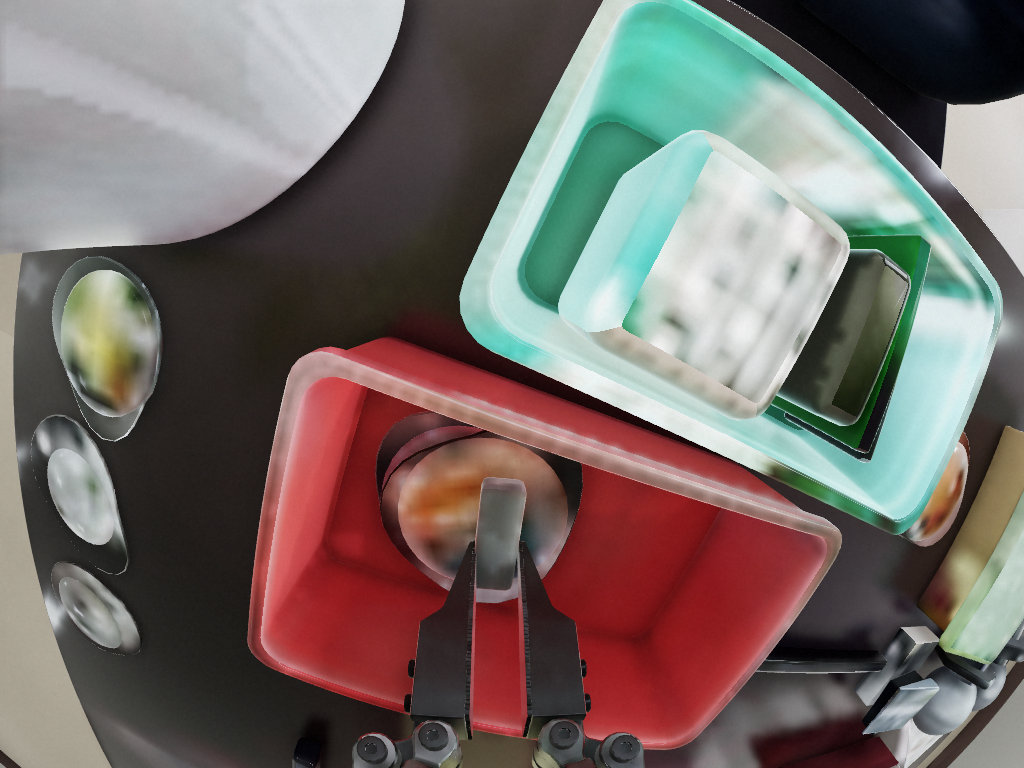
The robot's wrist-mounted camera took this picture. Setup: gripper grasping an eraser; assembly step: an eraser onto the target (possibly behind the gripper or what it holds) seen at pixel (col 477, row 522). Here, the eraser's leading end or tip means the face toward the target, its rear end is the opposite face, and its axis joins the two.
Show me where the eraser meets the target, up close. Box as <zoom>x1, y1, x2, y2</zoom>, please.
<zoom>350, 350, 670, 670</zoom>
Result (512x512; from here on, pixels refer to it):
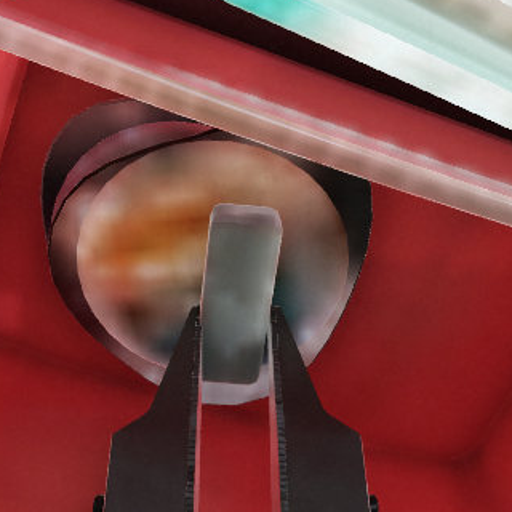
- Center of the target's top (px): [204, 275]
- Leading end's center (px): [235, 286]
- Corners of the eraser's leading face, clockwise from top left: [213, 198], [279, 205], [255, 363], [194, 358]
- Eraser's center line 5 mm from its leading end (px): [235, 299]
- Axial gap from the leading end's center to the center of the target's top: 5.1 mm
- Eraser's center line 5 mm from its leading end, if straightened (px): [235, 300]
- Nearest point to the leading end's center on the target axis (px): [203, 288]
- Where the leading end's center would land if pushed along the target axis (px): [234, 273]
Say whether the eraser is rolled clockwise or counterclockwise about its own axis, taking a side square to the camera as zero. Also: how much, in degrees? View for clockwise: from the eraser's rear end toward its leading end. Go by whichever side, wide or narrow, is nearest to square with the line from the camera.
Clockwise, 9 degrees
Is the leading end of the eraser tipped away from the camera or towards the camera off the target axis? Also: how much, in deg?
Away, 1 degree
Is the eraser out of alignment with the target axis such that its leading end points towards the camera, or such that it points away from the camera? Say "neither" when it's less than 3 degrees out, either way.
neither
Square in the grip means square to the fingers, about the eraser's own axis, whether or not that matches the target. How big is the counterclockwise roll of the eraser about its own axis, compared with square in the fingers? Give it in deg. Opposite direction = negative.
-6
